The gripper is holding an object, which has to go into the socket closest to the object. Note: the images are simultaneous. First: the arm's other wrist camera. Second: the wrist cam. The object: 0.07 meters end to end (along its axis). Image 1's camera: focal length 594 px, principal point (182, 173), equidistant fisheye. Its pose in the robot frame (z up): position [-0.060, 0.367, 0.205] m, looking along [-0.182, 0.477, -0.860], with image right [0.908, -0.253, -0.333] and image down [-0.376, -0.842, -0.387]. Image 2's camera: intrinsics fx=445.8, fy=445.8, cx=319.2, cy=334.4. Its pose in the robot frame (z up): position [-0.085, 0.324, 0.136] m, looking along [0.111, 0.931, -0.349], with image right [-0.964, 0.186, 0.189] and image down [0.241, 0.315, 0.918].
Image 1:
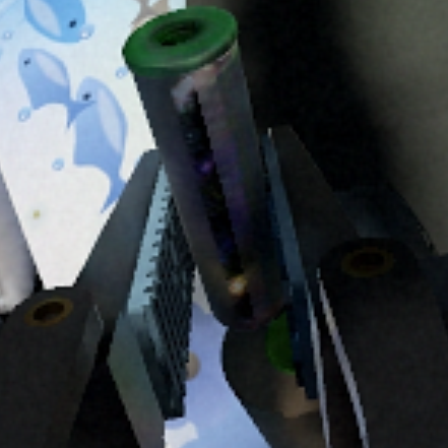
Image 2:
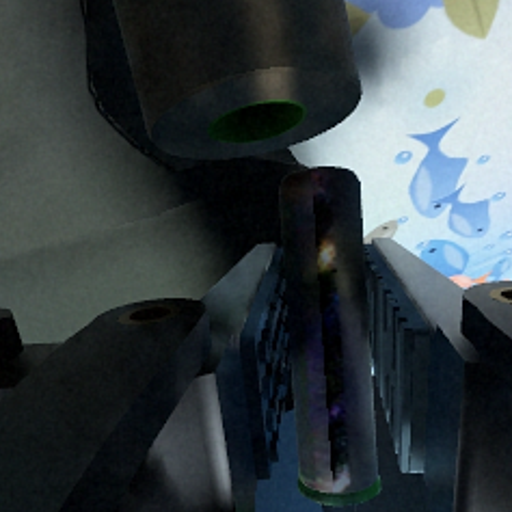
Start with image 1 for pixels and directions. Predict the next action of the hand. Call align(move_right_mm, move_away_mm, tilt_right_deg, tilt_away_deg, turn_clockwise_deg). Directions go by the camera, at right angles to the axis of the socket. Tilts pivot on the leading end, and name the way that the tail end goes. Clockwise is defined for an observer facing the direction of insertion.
align(8.6, -6.8, -9, 6, 0)
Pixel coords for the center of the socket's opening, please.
(304, 335)
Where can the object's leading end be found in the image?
(248, 301)
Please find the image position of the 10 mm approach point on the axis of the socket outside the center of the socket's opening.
(293, 311)
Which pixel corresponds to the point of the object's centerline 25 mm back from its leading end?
(231, 228)
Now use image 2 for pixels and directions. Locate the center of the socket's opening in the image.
(258, 123)
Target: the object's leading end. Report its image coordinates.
(318, 178)
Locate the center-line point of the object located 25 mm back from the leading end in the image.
(324, 293)
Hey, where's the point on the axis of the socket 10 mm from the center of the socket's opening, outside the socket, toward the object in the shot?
(269, 173)
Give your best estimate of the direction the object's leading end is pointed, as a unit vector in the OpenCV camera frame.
[-0.05, -1.00, -0.07]
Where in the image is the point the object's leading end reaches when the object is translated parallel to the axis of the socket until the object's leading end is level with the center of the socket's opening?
(306, 120)
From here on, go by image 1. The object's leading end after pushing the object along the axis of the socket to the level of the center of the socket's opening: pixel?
(263, 331)
